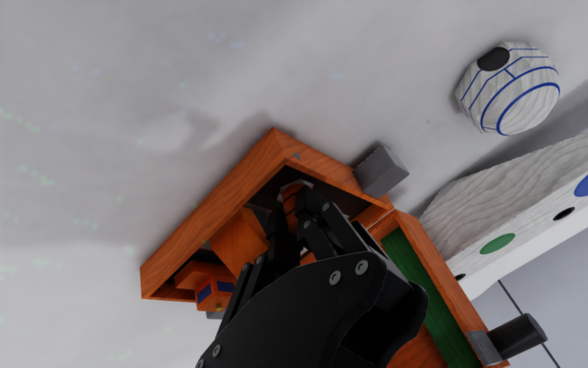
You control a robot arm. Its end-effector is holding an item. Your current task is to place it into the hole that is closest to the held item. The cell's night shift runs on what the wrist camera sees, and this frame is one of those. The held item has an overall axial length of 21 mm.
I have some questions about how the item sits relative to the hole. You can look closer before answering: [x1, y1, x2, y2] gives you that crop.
[240, 140, 340, 240]
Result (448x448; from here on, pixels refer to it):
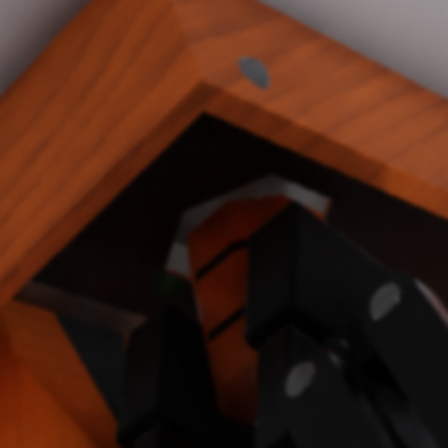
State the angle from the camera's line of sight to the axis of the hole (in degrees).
54
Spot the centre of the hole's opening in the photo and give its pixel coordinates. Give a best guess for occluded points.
(248, 237)
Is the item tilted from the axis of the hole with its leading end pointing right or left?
Right
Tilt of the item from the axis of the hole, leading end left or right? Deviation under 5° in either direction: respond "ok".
Right
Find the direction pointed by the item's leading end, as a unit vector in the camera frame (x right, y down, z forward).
[-0.18, -0.75, 0.64]
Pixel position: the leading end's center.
(254, 238)
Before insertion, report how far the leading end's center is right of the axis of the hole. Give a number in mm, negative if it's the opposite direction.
1
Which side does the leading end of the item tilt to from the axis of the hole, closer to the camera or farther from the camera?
Farther
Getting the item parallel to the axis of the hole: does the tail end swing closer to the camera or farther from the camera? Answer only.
Farther
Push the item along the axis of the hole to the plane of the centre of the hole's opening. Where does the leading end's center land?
(249, 226)
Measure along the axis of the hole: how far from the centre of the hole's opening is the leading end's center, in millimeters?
2 mm
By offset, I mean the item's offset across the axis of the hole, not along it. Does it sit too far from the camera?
No.
